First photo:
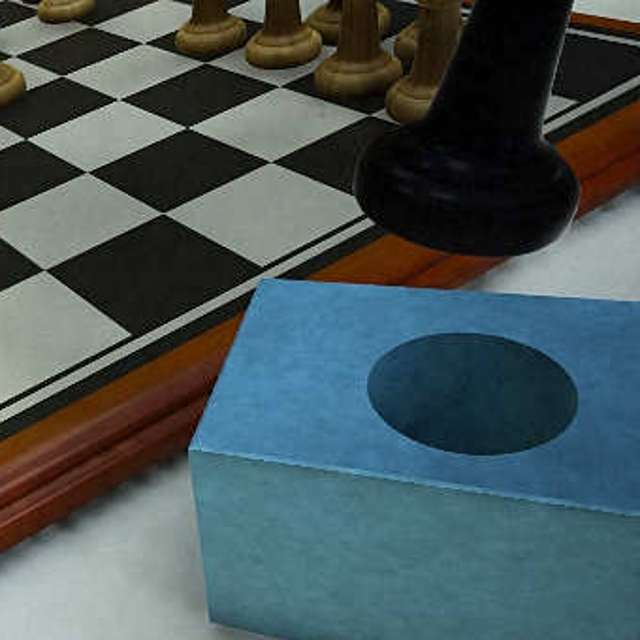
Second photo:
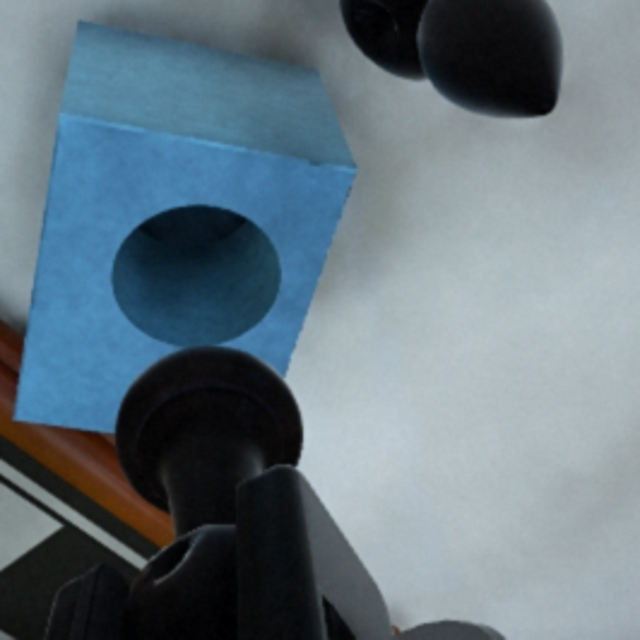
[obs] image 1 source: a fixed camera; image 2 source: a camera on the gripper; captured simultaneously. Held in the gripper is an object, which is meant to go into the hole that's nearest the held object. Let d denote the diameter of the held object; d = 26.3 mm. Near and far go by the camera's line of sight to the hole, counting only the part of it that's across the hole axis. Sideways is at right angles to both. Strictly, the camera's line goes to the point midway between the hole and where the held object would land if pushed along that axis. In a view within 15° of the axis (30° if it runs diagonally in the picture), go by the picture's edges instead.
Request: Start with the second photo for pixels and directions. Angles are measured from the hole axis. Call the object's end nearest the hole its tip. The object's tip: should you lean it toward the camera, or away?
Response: toward

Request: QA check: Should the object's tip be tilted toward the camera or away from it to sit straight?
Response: The tip should be tilted 11° toward the camera.

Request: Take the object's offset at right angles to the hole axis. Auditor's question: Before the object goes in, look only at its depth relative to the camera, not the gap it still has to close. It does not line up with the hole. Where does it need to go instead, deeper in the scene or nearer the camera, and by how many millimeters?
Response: Nearer the camera, 4 mm

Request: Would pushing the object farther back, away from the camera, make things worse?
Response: Yes
